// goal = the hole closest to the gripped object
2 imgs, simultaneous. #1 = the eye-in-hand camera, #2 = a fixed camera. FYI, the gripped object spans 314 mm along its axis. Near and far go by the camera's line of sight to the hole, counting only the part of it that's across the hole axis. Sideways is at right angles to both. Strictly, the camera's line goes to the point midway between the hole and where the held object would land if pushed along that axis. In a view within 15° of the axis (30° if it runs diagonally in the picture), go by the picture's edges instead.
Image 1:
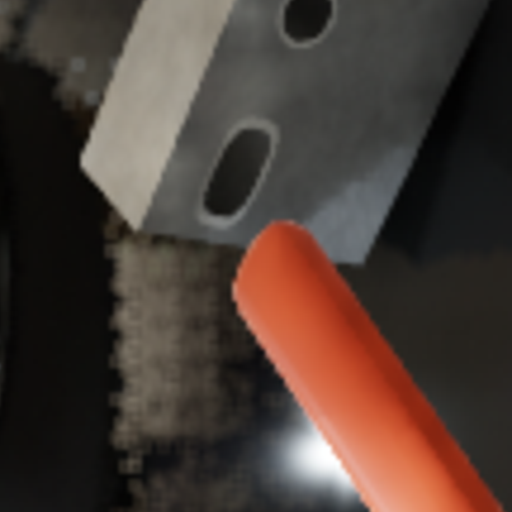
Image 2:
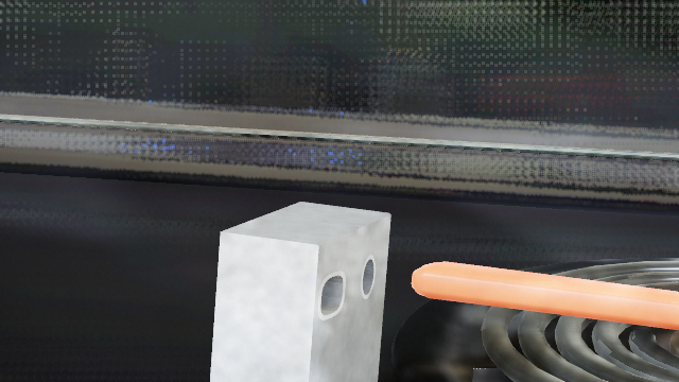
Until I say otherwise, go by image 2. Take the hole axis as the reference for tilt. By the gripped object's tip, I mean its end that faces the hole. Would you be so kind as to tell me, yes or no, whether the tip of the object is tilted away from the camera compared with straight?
Yes
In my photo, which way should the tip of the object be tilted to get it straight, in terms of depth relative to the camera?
Toward the camera
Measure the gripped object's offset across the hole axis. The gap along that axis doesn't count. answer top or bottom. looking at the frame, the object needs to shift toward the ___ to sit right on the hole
bottom
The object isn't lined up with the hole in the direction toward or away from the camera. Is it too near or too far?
Too near
